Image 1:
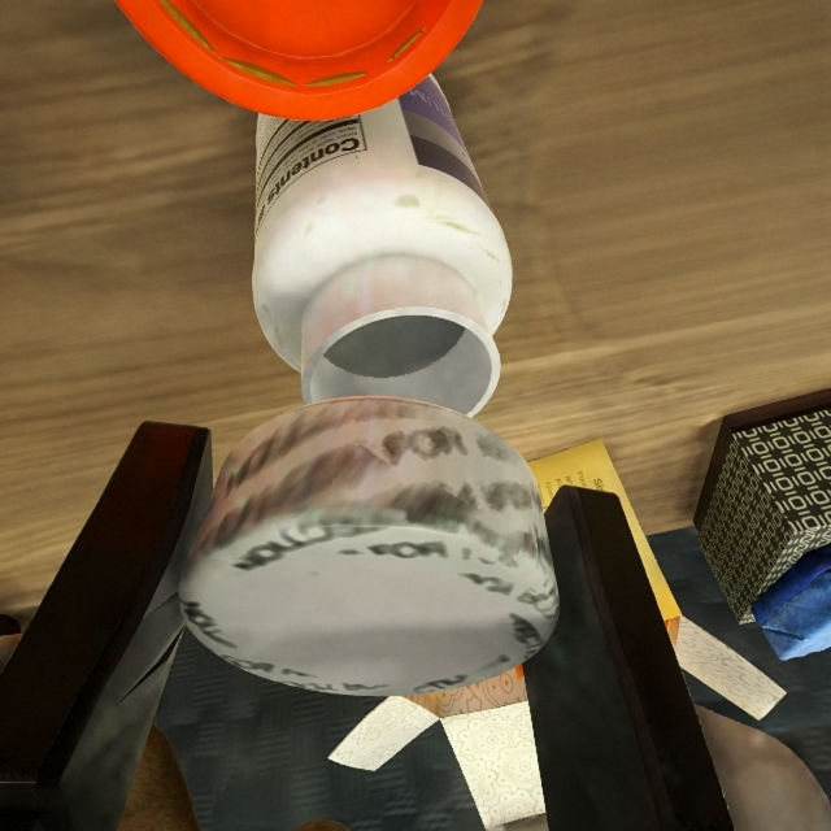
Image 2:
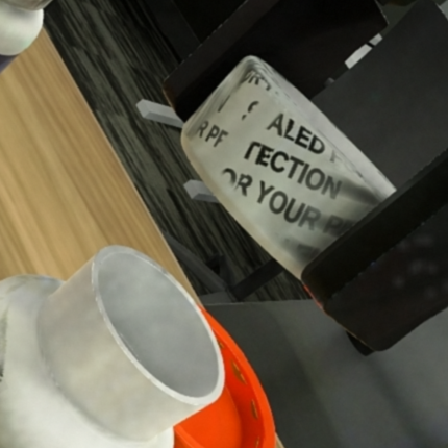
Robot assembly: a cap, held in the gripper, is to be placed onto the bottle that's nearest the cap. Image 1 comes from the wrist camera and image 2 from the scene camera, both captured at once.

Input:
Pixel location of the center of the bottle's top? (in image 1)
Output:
(402, 386)
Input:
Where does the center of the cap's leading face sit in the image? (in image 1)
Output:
(381, 501)
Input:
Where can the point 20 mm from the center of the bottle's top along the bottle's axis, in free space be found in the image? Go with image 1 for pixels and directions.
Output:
(423, 495)
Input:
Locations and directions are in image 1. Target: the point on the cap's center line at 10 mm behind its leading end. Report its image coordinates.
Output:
(376, 572)
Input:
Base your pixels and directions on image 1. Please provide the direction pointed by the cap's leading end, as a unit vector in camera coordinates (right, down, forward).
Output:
[0.02, -0.71, 0.71]
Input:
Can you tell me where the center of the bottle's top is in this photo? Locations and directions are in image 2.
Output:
(161, 321)
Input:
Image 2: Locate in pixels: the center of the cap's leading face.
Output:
(262, 217)
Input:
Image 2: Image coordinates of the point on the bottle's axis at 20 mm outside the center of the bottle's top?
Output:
(253, 253)
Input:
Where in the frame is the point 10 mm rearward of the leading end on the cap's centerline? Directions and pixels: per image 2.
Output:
(308, 173)
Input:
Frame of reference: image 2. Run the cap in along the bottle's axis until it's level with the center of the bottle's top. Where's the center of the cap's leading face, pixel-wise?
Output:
(161, 294)
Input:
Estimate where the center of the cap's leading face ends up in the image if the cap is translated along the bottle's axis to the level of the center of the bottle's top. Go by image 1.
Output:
(363, 371)
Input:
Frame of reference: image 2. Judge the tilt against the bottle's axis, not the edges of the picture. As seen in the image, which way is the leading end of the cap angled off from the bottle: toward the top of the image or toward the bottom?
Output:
bottom
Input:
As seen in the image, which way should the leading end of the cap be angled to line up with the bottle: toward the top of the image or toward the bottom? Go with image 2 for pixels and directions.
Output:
top
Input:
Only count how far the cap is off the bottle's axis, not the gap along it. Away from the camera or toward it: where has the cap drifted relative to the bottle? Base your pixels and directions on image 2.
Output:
Away from it
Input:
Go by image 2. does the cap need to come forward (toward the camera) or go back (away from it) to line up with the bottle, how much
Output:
forward, 6.3 mm
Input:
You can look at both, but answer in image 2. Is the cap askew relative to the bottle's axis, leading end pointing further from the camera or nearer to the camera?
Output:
nearer
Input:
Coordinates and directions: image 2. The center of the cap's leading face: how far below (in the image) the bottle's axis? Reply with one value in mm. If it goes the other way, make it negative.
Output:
-3.6
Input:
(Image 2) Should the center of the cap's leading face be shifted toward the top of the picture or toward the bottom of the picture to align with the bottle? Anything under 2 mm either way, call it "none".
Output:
down
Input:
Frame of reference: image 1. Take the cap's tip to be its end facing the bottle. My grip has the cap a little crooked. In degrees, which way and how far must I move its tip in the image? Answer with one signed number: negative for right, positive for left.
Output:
9°
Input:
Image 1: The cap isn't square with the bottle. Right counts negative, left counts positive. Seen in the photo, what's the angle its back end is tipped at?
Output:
9°
